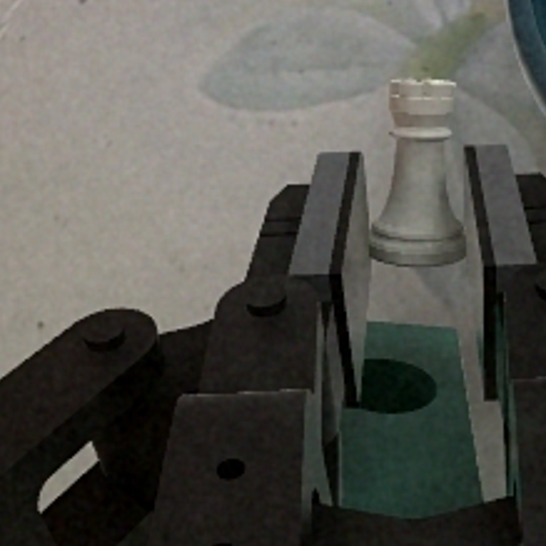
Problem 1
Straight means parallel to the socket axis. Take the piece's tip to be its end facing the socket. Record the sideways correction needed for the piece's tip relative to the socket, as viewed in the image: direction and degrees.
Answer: Left, 5°
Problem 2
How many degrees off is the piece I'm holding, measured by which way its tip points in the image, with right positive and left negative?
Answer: 5°
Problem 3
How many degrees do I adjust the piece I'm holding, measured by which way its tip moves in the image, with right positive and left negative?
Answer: -5°
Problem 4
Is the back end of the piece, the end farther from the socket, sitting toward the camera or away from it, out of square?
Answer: Away from it
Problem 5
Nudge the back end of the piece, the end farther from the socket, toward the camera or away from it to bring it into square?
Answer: Toward the camera
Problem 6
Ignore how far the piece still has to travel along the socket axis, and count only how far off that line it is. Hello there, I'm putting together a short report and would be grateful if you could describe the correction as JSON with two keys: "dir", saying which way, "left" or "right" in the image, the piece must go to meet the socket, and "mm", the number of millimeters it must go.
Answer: {"dir": "left", "mm": 3}
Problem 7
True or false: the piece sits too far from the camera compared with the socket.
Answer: True
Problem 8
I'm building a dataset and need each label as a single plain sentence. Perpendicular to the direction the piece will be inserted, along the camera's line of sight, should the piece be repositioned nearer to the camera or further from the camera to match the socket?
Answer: It should be repositioned nearer to the camera.
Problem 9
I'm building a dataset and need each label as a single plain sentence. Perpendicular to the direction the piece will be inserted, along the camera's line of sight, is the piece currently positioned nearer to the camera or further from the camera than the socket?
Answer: It is positioned further from the camera.
